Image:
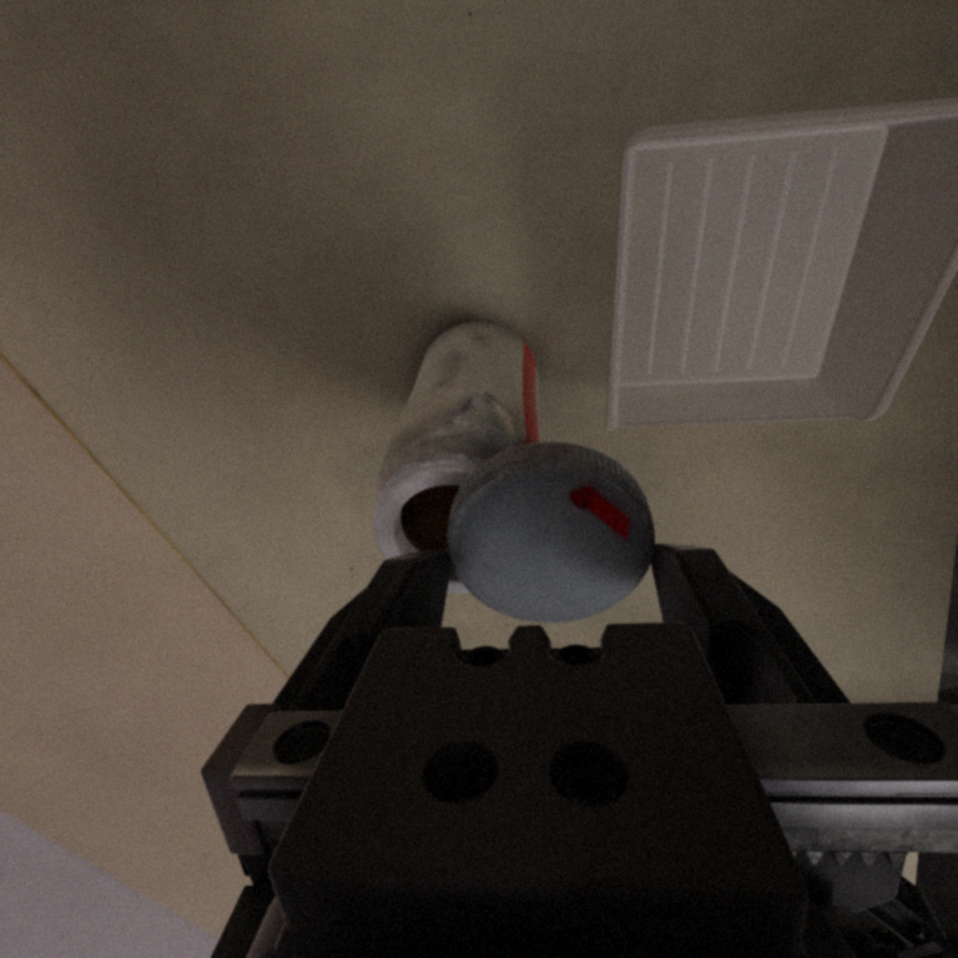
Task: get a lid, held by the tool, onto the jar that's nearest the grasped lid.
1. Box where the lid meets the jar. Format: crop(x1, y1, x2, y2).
crop(270, 120, 860, 710)
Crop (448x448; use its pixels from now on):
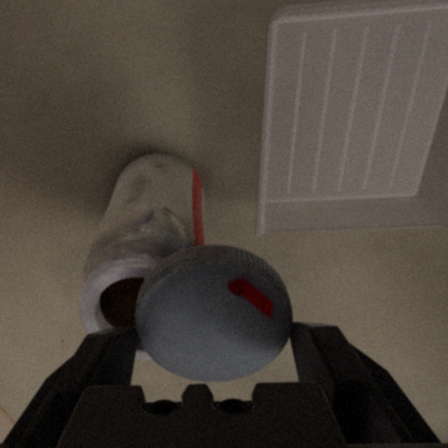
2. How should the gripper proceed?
Swing the lid's rear end 3° to the far side, pivoting on its leading end. Shift the lid 25 mm left and 8 mm to the far side. Then slide it straight on.
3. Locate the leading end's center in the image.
(211, 310)
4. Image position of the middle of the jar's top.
(139, 317)
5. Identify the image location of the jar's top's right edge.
(200, 321)
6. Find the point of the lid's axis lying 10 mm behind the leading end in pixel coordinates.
(212, 329)
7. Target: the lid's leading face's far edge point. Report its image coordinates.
(205, 365)
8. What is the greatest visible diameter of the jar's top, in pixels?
121 px
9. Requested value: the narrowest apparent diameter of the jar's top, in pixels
93 px
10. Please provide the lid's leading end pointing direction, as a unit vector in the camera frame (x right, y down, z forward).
[0.08, -0.52, 0.85]
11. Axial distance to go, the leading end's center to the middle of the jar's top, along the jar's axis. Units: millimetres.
4 mm
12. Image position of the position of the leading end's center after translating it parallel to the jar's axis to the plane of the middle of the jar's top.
(211, 304)
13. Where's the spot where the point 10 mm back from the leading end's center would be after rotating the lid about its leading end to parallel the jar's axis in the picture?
(212, 330)
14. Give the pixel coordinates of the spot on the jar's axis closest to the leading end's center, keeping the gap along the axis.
(137, 324)
